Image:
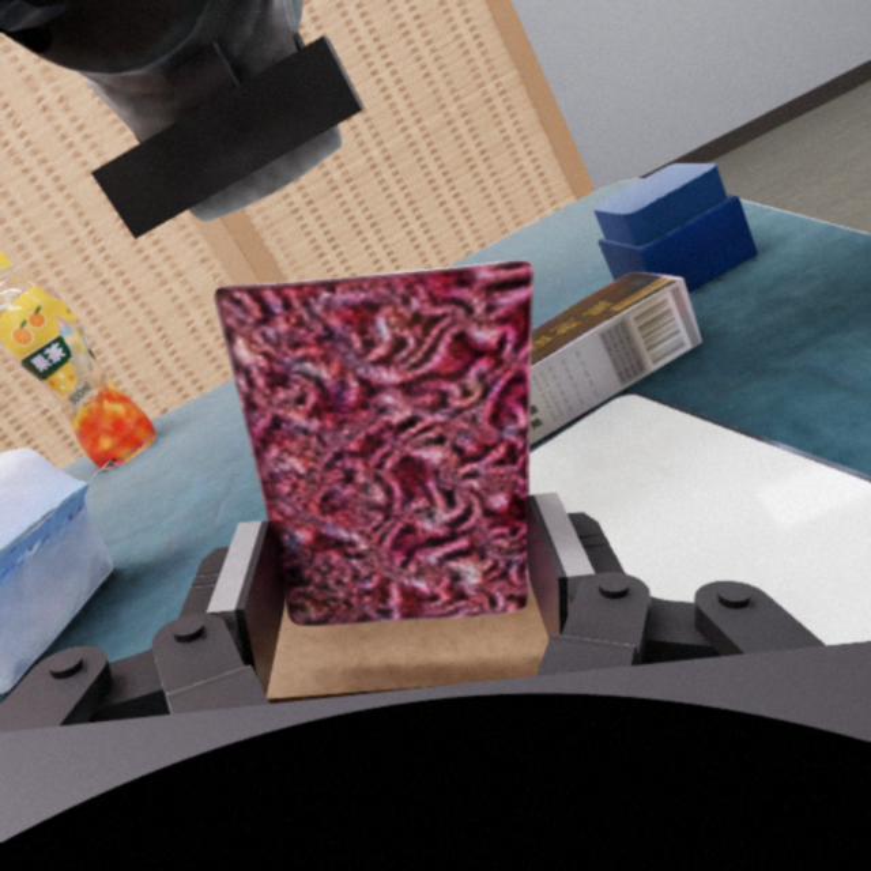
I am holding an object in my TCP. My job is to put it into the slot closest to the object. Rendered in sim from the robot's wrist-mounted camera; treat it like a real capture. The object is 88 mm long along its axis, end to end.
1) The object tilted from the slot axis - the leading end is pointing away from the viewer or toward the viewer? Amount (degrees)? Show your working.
Leading end at [410, 618]
50 mm back along its center line: [391, 448]
If it were straight, that would be at [394, 445]
The difference has a component of 2.4 px toward the viewer
At about 2.83 px/mm, that's 2.4 / 2.83 = 0.8 mm
Its rear end leans asin(0.8 / 50) = 1° that way, so its leading end points away from the viewer
So: 1 degree away

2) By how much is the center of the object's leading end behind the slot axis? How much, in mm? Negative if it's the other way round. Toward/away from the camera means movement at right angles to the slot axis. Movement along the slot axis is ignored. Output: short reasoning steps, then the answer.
Leading end at [410, 618], slot at [396, 700]
Gap along the axis ≈ 10.8 mm
Pushed straight in, it lands at [412, 649]
Its miss has a component of 48.6 px away from the viewer
Scale that way ≈ 3.39 px/mm
Offset = 48.6 / 3.39 = 14.3 mm
So: 14.3

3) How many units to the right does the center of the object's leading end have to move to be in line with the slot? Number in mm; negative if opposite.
-5.1

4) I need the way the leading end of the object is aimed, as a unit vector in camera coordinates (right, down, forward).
[0.06, 0.82, 0.58]

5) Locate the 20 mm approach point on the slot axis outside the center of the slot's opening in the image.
[389, 640]
